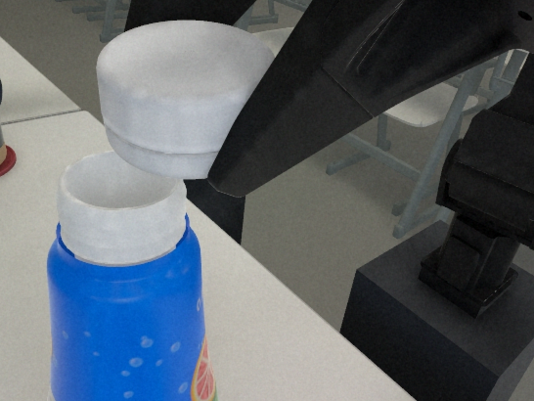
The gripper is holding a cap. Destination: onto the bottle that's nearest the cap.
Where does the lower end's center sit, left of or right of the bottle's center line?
Right

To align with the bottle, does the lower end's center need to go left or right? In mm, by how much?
18.1 mm left

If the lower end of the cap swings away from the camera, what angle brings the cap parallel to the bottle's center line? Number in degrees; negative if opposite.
-9

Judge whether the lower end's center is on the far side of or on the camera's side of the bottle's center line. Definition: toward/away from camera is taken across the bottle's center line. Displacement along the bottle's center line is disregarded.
Camera's side

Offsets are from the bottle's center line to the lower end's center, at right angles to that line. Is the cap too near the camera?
Yes

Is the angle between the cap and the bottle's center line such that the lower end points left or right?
Right

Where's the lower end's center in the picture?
[193, 128]

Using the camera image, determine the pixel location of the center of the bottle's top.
[122, 177]

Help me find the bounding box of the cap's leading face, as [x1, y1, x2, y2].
[108, 86, 274, 182]

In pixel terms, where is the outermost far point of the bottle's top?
[125, 149]

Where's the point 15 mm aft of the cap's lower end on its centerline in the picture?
[190, 74]

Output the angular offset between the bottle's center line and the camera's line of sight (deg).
58

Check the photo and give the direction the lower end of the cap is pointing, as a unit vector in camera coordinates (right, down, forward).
[-0.08, 0.75, 0.66]

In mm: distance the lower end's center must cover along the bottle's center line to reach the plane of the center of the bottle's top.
19.9 mm

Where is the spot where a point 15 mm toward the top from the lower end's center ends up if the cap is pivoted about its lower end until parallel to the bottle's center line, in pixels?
[195, 70]

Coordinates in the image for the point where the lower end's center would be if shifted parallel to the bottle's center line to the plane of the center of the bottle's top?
[191, 194]

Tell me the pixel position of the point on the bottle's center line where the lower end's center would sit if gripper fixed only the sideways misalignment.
[119, 111]
